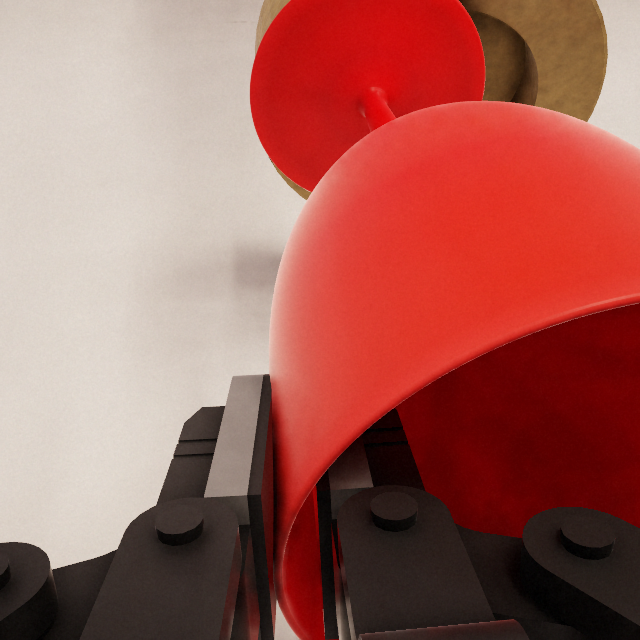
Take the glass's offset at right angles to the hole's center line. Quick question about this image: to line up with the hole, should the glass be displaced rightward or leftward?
It should be displaced rightward.
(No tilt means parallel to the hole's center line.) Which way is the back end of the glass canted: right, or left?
It's canted right.
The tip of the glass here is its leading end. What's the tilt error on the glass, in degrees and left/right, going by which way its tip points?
7° left
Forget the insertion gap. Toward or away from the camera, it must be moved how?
Away from the camera
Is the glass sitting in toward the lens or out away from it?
in
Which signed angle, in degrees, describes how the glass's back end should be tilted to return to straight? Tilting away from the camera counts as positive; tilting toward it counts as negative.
+15°
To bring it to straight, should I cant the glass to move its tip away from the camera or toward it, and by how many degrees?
Tip toward the camera, 15°
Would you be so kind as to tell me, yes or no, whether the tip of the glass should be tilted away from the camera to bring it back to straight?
No
